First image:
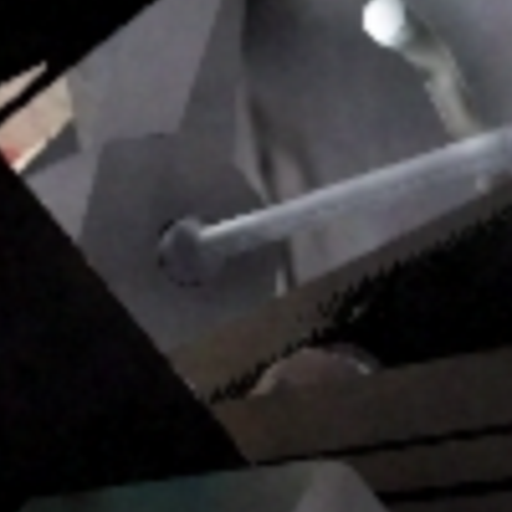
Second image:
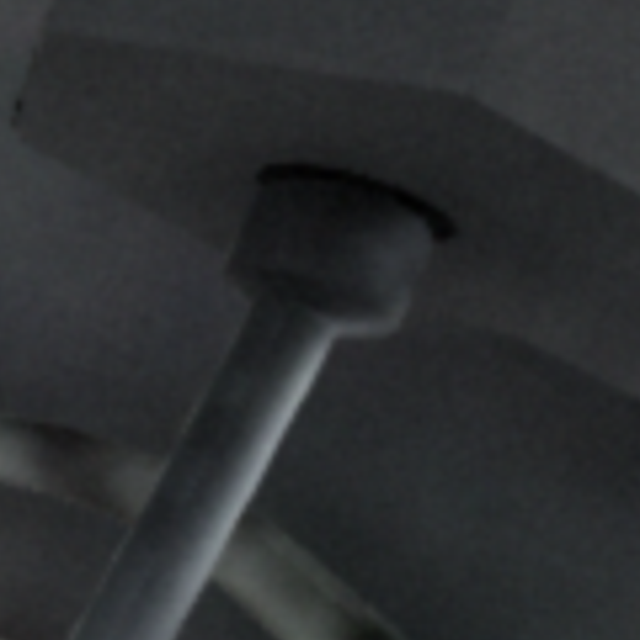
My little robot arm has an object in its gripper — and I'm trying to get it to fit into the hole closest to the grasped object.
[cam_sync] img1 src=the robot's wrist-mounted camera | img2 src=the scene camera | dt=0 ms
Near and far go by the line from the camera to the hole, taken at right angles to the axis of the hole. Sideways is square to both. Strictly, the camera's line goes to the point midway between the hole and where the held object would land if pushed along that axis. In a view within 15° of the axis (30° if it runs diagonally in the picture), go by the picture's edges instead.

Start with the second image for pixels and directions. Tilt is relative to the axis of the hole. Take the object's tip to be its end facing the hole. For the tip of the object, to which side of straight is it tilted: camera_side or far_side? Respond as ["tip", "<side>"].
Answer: ["tip", "far_side"]

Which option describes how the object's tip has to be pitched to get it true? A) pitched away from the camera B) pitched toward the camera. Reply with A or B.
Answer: B

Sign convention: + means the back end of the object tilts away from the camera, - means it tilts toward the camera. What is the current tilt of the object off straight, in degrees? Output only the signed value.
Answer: -6
